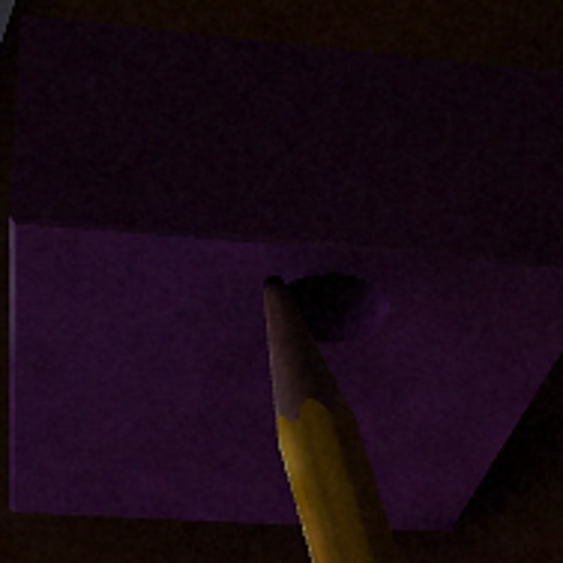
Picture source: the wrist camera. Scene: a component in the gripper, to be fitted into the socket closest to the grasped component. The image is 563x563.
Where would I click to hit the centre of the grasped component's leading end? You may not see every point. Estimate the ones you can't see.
x=272, y=278
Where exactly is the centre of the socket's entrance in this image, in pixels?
x=328, y=309
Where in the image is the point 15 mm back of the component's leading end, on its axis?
x=310, y=413
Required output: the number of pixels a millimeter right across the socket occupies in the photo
10.2
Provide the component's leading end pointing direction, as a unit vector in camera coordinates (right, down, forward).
[-0.24, -0.87, 0.43]
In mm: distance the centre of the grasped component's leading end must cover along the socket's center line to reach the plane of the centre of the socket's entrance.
1.8 mm
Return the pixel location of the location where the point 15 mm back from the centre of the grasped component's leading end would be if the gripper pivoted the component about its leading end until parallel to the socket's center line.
x=275, y=421
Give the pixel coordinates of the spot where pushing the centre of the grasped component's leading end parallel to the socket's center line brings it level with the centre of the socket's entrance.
x=271, y=261
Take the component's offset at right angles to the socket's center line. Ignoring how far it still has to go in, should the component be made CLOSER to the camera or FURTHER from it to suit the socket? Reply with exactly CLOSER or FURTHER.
FURTHER
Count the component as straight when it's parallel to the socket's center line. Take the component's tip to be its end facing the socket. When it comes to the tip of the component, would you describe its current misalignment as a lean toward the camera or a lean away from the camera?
Away
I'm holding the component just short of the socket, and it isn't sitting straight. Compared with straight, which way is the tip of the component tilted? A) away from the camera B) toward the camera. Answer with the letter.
A
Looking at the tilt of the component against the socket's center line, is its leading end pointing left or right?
left
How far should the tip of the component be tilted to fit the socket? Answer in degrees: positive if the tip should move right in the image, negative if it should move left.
+12°
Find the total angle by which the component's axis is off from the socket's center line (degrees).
12
